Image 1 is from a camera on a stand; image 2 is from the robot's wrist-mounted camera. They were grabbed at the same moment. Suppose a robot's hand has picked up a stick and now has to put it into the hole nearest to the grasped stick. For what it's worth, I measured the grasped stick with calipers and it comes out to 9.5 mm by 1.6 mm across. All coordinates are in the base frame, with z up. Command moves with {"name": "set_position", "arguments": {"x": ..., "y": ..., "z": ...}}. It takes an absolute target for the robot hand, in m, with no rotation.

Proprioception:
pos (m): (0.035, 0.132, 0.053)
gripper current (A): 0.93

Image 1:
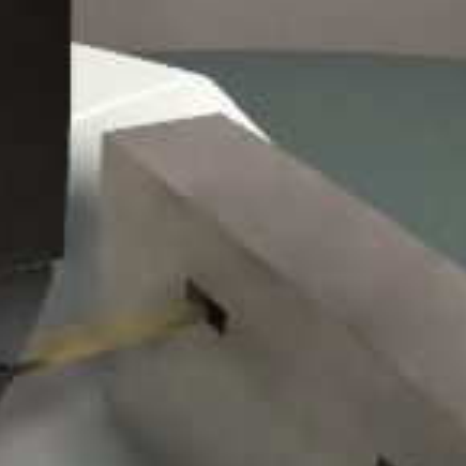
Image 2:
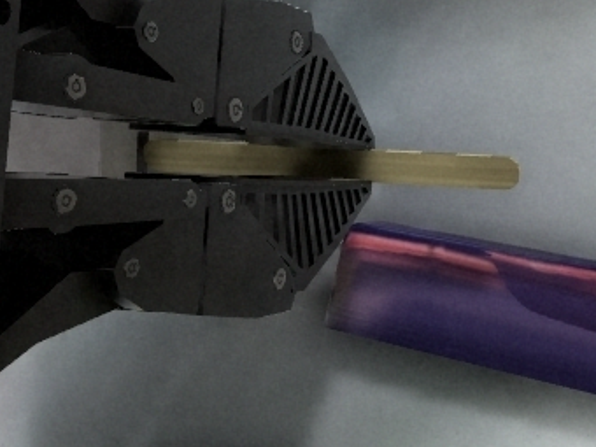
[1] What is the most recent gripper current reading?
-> 0.93 A
